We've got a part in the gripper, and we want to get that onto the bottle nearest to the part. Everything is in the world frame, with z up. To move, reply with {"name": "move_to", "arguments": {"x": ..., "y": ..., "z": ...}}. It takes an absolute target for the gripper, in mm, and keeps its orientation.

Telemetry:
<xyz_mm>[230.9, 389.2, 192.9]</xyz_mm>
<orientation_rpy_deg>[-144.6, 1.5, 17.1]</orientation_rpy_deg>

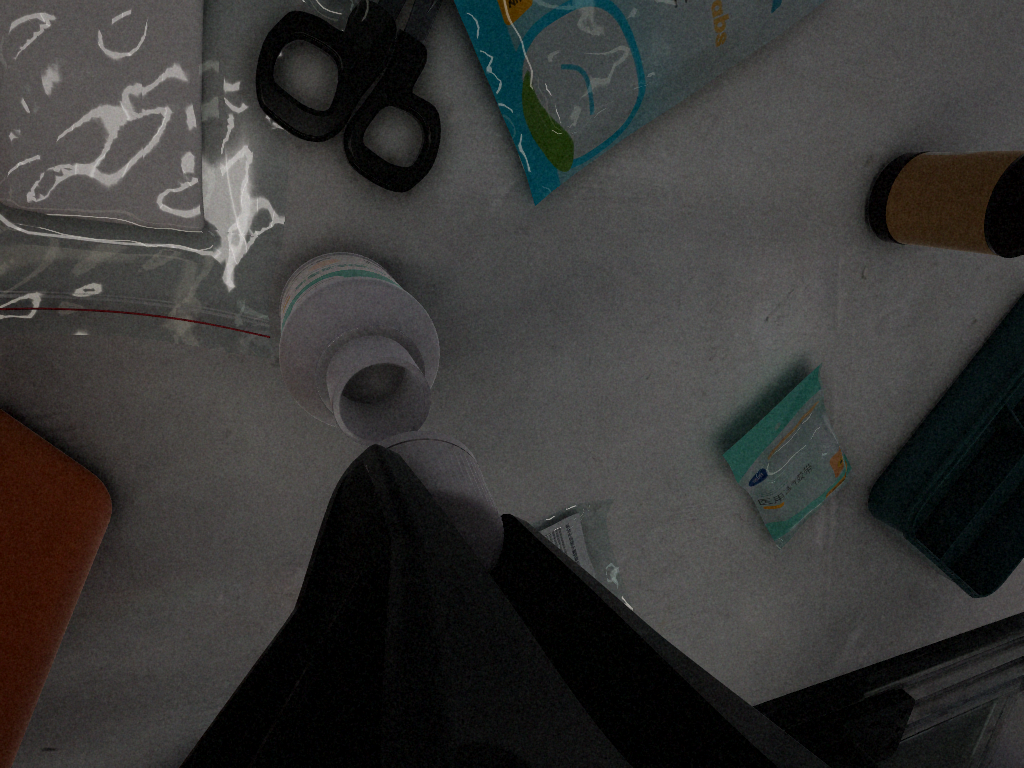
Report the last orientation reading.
[-144.6, 1.5, 17.1]

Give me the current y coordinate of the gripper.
389.2
